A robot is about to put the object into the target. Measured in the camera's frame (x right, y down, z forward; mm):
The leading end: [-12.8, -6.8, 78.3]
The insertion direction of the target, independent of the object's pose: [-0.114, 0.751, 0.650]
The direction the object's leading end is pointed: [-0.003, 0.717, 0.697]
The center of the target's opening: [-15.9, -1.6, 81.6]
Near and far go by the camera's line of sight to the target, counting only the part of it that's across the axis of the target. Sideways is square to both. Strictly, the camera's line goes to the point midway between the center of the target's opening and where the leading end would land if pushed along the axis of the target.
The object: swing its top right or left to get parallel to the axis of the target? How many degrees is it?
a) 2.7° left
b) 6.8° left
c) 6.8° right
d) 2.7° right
c

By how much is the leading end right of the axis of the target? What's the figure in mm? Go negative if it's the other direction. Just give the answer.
3

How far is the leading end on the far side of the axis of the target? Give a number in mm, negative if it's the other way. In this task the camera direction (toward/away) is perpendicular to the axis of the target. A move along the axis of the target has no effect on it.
1

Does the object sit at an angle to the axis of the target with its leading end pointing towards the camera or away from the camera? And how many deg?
2.4° away
